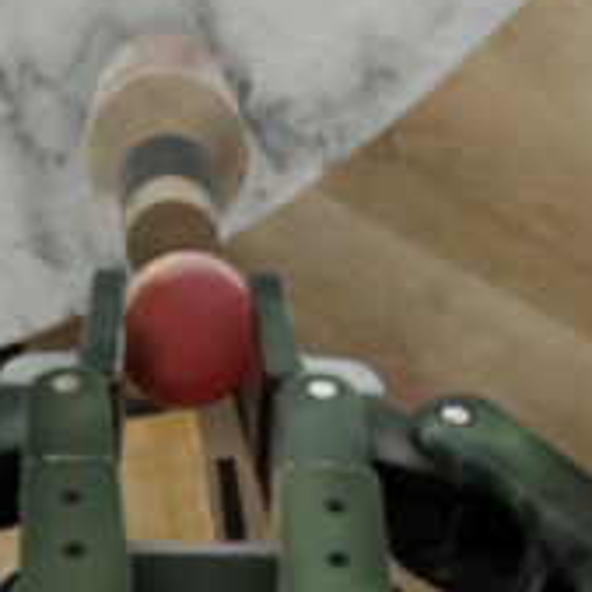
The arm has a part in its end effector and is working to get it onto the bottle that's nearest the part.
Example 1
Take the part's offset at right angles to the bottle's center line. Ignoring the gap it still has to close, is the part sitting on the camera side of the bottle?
No
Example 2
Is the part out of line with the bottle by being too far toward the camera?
No
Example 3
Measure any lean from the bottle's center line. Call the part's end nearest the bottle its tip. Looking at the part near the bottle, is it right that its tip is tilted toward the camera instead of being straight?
No
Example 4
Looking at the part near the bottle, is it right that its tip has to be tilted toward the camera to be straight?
Yes
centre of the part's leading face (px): (186, 316)
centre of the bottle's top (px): (172, 246)
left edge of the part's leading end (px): (121, 322)
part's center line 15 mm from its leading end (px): (190, 337)
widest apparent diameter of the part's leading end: 130 px
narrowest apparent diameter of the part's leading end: 125 px
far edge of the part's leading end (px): (191, 378)
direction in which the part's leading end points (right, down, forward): [-0.04, -0.30, 0.95]
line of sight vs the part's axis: 14°
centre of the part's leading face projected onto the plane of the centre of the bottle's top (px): (181, 255)
